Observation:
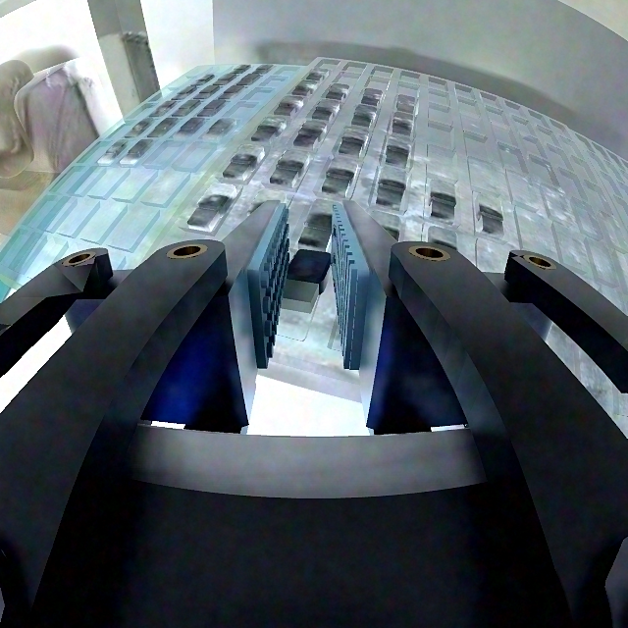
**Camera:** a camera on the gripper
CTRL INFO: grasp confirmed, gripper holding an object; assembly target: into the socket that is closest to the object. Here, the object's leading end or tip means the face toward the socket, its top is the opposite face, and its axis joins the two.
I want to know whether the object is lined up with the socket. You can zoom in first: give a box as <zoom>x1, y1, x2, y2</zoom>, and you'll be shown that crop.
<zoom>210, 230, 370, 390</zoom>
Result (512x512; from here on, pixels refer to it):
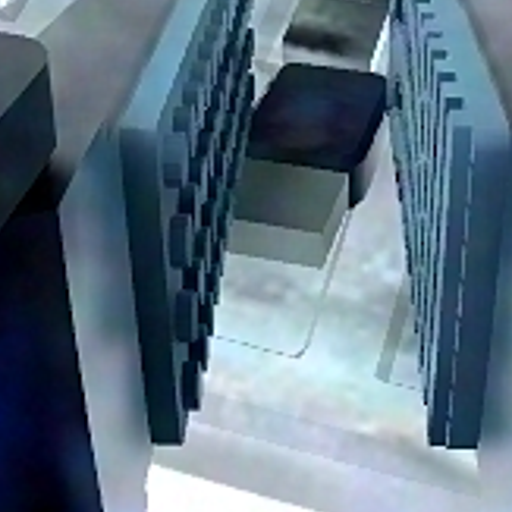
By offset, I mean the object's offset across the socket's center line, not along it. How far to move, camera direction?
2.3 mm away from the camera.
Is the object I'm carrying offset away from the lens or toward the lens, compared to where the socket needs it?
It's offset toward the lens.
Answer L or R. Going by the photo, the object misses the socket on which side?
R
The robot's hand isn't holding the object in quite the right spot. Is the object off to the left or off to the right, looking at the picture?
It's off to the right.
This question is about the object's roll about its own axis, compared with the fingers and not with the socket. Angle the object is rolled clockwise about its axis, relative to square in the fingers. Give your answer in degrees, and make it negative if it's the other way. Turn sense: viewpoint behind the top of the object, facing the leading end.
15
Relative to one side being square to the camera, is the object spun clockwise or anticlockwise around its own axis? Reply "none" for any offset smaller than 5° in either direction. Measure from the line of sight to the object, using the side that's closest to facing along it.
Clockwise
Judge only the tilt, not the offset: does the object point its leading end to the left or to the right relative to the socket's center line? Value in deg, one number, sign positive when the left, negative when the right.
1
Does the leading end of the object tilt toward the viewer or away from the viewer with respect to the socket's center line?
Toward
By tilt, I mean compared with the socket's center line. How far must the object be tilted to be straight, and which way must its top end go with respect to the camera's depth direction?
20 degrees, top end toward the camera
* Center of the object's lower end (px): (304, 184)
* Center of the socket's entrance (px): (267, 207)
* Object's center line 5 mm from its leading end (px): (304, 147)
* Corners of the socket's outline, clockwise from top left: (235, 79), (385, 113), (305, 358), (136, 313)
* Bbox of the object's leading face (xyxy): [212, 110, 392, 279]
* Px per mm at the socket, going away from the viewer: 7.2
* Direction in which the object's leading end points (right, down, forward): [0.00, 0.75, 0.66]
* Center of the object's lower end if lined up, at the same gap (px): (263, 169)
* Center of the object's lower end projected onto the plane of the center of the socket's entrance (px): (305, 222)
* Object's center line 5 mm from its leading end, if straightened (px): (304, 158)
